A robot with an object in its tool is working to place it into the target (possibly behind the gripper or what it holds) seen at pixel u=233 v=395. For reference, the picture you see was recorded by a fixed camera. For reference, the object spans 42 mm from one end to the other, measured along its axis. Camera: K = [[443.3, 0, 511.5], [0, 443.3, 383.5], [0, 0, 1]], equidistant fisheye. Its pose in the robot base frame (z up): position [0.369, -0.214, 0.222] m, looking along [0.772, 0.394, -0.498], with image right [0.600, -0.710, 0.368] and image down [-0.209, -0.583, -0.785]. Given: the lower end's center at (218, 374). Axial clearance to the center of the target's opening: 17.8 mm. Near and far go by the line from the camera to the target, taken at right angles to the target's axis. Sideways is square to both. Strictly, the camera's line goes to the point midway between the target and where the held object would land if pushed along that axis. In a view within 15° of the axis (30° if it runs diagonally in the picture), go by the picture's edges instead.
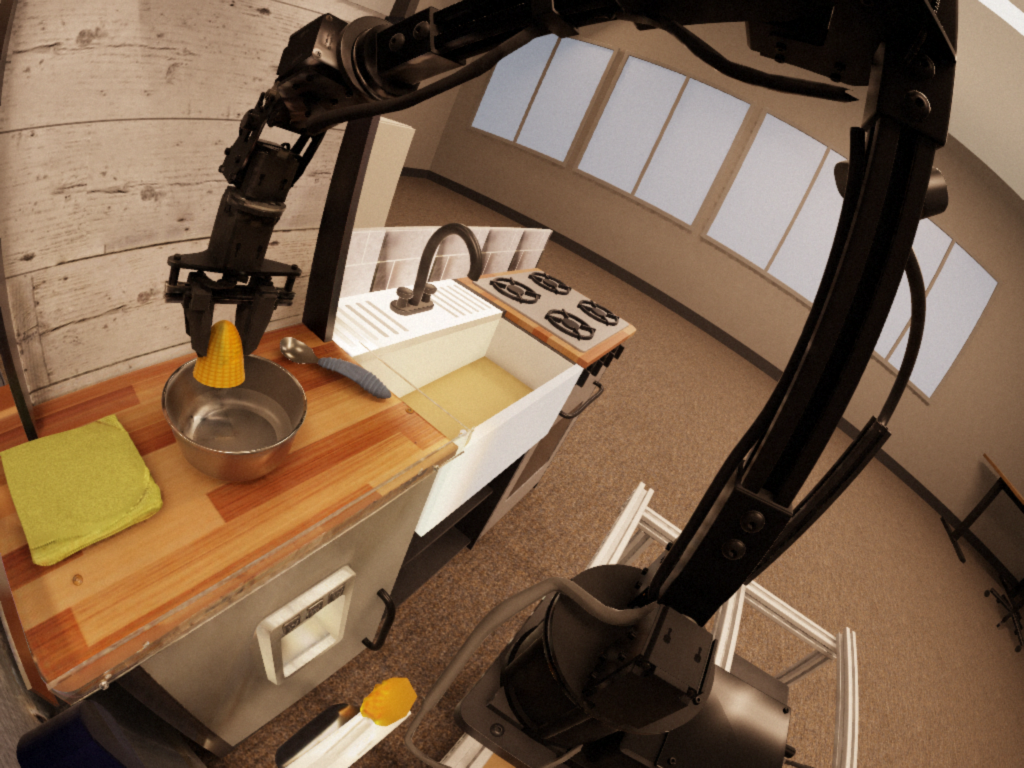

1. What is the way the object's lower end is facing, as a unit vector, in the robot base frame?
[-0.16, -0.15, -0.98]
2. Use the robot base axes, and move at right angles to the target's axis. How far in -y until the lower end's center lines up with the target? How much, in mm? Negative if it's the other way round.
6
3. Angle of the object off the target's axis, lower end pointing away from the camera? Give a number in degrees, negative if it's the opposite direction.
-11
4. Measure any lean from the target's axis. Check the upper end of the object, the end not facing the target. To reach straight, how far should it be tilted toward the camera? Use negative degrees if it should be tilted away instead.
11°
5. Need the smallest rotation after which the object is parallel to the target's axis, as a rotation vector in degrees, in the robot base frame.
[8, -9, 0]
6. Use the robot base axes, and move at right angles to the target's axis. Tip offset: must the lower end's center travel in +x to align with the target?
yes
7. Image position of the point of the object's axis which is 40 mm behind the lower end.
(225, 323)
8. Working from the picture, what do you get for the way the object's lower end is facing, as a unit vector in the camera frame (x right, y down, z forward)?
[-0.35, 0.89, 0.31]
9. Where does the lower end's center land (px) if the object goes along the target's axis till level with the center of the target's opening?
(219, 393)
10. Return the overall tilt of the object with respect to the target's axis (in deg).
12 deg
